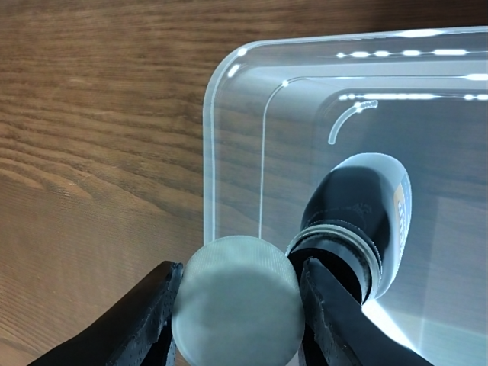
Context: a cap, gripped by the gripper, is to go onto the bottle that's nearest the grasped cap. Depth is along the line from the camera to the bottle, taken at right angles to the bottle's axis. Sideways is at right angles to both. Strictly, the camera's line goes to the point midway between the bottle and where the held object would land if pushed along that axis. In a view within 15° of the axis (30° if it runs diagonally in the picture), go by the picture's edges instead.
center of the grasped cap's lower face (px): (239, 290)
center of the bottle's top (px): (316, 290)
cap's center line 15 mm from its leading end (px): (238, 326)
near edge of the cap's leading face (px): (270, 242)
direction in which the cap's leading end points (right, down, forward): [0.00, -0.23, 0.97]
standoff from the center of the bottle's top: 18 mm
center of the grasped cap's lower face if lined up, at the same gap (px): (294, 324)
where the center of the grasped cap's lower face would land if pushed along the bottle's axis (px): (268, 262)
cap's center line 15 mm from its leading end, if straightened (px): (206, 321)
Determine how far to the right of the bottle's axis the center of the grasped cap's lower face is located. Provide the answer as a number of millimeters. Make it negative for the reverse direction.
-15
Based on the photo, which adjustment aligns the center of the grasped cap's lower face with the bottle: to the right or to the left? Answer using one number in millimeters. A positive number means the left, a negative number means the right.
-15
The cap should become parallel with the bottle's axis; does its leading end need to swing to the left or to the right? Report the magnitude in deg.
right, 23 degrees
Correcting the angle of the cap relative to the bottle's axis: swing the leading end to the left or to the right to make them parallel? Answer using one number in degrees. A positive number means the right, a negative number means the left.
23
